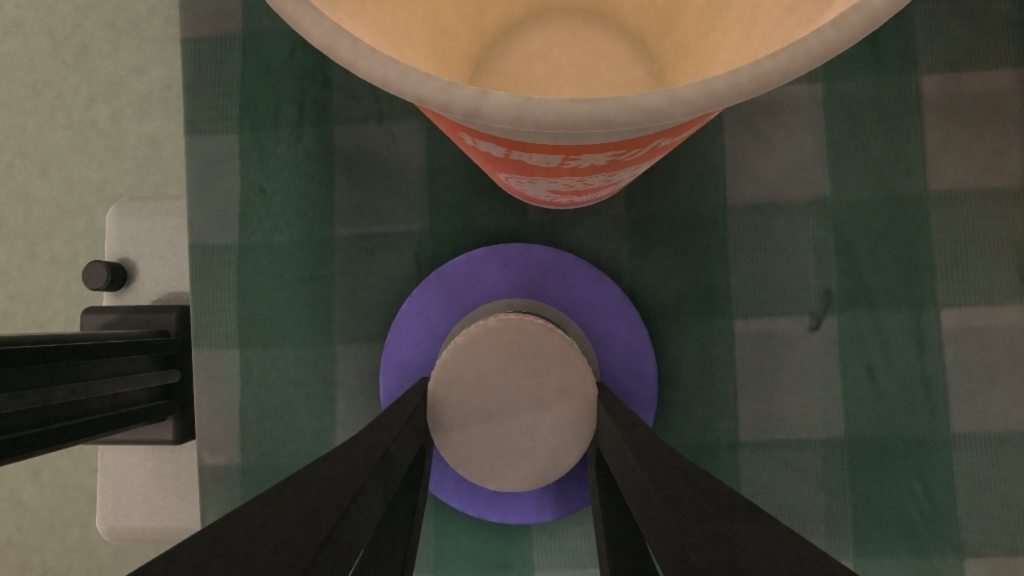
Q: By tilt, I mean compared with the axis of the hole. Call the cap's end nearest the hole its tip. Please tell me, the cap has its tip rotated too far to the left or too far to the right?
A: Too far to the left.
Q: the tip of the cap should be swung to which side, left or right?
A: right
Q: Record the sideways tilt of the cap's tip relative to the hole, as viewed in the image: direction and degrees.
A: Left, 4°
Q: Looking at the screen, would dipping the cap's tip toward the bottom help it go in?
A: Yes
